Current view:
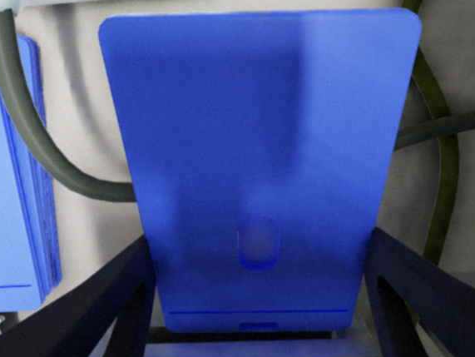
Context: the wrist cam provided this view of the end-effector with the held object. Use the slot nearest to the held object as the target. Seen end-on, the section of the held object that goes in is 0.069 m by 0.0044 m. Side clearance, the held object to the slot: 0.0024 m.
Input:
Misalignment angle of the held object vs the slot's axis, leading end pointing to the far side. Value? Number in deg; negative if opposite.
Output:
19
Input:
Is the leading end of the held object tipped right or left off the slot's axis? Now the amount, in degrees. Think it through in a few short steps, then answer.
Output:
Leading end at x=258, y=327
50 mm back along its center line: x=258, y=228
If it were straight, that would be at x=258, y=202
The difference has a component of 1.2 px left
At about 3.09 px/mm, that's 1.2 / 3.09 = 0.4 mm
Its rear end leans asin(0.4 / 50) = 0° that way
Answer: 0°
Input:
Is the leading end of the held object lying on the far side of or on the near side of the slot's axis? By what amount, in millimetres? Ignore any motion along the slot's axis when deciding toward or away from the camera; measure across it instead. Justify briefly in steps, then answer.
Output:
Leading end at x=258, y=327, slot at x=239, y=332
Gap along the axis ≈ 2.6 mm
Pushed straight in, it lands at x=258, y=333
Its miss has a component of 0.7 px to the near side
Scale that way ≈ 1.76 px/mm
Offset = 0.7 / 1.76 = 0.4 mm
Answer: 0.4 mm to the near side
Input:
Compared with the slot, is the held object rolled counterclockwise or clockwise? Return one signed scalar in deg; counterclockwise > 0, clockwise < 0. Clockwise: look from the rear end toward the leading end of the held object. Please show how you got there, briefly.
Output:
Across its leading end, its midline runs from x=173, y=328 to x=343, y=326
Matched to the slot, that would run from x=173, y=330 to x=342, y=324
So it's rolled about 2° clockwise
Answer: -2
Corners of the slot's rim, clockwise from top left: x=145, y=327, x=331, y=322, x=338, y=338, x=139, y=343
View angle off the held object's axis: 34°
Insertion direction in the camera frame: [0.01, 0.97, 0.26]
